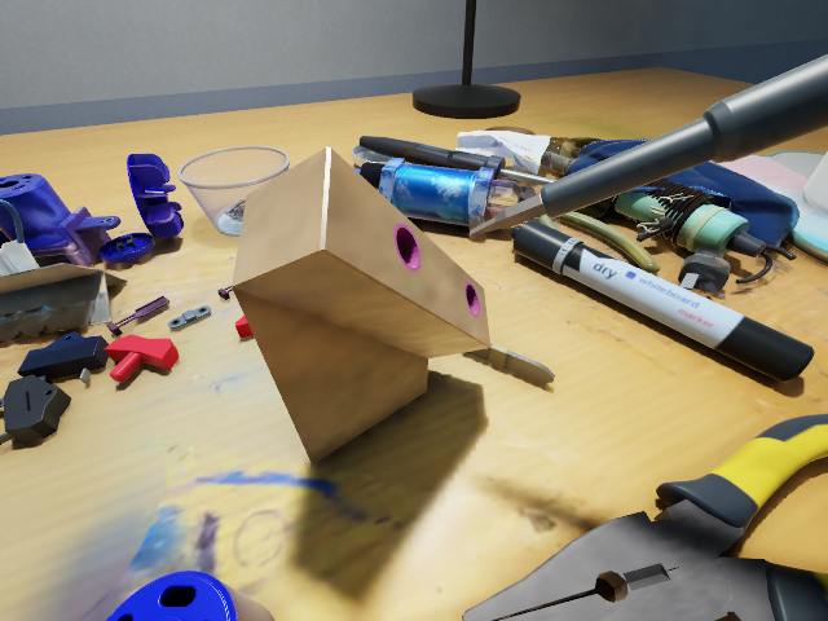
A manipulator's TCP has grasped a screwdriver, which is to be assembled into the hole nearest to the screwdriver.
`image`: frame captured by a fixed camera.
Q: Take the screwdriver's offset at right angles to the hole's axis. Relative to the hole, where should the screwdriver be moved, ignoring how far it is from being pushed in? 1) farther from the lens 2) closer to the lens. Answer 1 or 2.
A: 2
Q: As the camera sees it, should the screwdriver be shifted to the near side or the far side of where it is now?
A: the near side
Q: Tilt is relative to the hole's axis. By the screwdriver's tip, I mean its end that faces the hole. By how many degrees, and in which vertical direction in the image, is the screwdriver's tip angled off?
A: 2° down
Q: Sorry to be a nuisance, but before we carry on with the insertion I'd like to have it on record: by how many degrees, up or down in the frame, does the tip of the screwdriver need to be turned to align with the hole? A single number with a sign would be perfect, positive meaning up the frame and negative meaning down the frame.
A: +2°
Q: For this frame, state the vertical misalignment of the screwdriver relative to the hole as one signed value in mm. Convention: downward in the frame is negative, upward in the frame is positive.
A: -1.7 mm
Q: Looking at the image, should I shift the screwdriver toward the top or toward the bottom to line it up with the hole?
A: Shift it toward the top of the image.
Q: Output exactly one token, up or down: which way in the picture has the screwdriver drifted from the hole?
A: down
